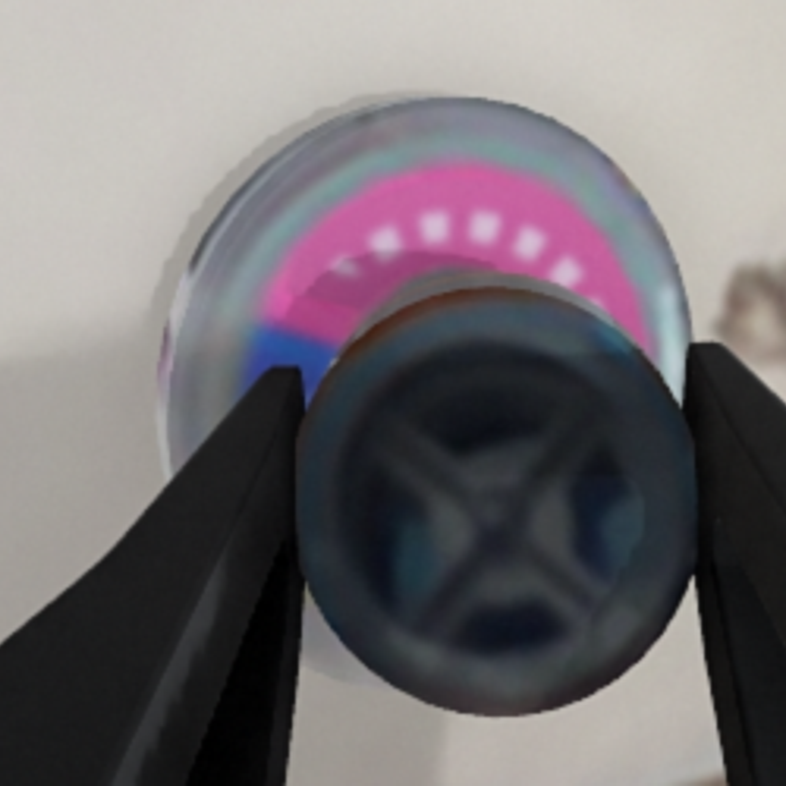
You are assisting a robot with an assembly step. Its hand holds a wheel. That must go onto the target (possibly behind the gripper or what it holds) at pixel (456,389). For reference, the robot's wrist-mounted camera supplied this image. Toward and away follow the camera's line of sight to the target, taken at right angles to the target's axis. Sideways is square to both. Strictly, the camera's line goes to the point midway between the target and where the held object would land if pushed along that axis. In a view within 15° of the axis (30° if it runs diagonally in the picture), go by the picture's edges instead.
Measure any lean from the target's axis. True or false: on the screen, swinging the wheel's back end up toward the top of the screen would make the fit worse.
False
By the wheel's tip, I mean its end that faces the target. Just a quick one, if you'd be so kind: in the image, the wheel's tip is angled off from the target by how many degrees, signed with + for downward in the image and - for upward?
-13°
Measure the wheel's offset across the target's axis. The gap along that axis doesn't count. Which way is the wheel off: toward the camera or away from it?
Away from the camera, 3.2 mm.
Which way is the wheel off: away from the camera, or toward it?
away
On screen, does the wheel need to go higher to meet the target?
Yes
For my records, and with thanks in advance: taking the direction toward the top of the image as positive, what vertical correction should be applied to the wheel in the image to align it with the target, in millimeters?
+4.6 mm
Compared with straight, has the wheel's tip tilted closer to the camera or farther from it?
Farther from the camera.
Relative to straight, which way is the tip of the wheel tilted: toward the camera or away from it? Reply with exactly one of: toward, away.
away
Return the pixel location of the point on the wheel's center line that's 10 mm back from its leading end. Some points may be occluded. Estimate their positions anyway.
(494, 504)
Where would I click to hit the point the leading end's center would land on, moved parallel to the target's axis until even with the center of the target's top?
(459, 446)
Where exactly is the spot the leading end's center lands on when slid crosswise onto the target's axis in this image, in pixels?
(490, 407)
